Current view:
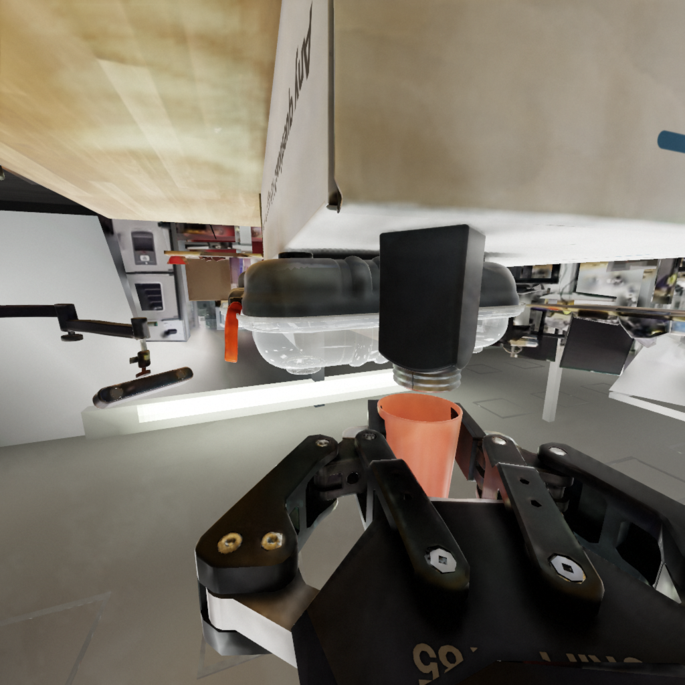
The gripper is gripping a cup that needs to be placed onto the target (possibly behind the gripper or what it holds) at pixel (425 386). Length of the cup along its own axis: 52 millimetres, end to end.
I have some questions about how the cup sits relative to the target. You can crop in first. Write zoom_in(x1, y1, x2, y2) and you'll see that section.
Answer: zoom_in(330, 330, 490, 490)
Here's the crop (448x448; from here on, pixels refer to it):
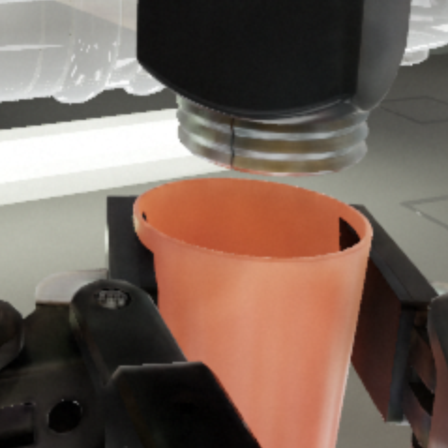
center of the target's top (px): x=269, y=158
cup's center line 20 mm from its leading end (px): x=245, y=318
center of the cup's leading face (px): x=249, y=210
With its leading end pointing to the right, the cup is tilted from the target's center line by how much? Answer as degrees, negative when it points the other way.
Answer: -1
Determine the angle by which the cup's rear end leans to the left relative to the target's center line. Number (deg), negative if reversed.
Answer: -1
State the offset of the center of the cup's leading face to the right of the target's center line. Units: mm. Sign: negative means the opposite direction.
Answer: -2.9
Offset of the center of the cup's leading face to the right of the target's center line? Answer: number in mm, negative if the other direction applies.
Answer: -2.9
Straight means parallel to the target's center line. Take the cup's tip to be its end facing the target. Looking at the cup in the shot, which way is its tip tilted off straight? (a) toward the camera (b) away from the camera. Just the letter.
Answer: b
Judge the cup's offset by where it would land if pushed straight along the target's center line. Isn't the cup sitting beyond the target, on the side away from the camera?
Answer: Yes
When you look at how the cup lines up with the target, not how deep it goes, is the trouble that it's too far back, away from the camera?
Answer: Yes
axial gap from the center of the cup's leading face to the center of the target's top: 10.7 mm
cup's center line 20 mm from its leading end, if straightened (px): x=243, y=314
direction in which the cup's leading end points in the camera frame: [0.00, -0.99, -0.13]
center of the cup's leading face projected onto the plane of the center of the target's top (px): x=252, y=152
